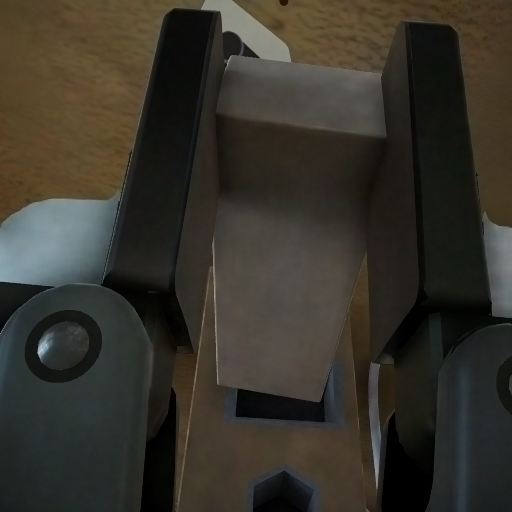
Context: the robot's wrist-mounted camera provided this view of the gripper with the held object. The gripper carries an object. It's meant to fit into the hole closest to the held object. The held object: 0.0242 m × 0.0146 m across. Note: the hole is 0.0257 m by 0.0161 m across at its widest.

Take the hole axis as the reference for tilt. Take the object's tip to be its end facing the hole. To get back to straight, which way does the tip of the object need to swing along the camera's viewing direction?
Toward the camera
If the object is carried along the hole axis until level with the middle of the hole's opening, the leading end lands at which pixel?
[269, 395]
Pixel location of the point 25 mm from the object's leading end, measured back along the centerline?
[280, 307]
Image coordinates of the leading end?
[272, 366]
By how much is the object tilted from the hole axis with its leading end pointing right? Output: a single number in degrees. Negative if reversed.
0
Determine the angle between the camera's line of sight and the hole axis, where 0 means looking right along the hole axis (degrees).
28°
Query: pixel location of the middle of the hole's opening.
[285, 390]
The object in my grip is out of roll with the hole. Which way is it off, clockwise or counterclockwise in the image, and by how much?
Clockwise, by 7°.
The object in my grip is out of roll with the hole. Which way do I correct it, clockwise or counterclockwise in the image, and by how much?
Counterclockwise, by 7°.
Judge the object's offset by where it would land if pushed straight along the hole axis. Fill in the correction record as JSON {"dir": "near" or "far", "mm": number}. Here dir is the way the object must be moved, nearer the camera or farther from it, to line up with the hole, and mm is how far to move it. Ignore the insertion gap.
{"dir": "far", "mm": 2}
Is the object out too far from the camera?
No
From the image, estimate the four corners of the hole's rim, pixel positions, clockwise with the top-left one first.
[238, 360], [332, 366], [335, 423], [233, 416]
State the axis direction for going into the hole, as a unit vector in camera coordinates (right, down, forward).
[-0.04, 0.67, 0.74]
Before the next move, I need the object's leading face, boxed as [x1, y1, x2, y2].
[216, 332, 325, 403]
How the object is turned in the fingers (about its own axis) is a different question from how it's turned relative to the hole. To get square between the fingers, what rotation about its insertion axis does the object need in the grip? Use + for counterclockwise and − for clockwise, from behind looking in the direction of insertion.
5°
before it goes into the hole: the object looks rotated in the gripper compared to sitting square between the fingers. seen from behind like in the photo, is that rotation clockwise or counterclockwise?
clockwise
